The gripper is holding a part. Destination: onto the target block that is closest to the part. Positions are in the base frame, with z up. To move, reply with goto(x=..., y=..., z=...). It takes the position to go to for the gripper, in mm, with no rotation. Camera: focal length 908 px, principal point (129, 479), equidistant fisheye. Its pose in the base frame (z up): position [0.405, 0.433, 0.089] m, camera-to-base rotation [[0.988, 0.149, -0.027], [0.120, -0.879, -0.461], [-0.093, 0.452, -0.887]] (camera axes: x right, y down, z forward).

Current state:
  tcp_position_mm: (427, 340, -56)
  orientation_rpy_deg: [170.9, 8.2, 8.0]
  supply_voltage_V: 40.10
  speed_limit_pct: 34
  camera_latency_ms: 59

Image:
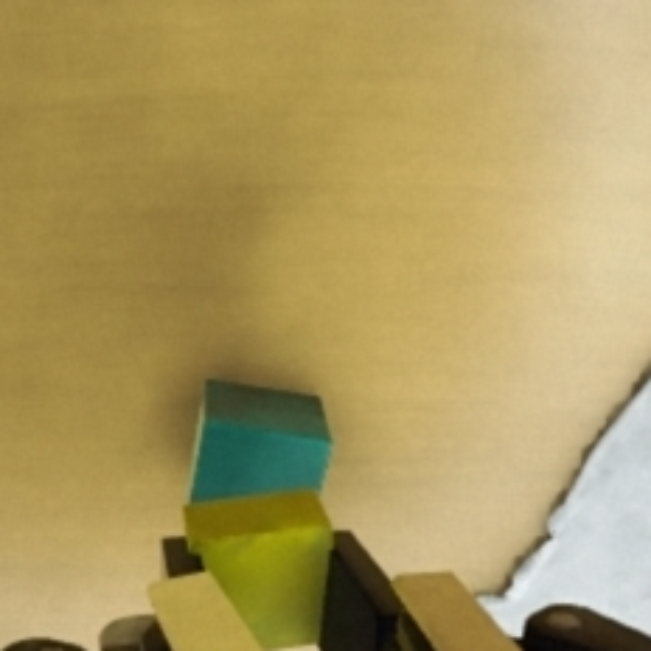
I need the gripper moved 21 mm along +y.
goto(x=427, y=361, z=-56)
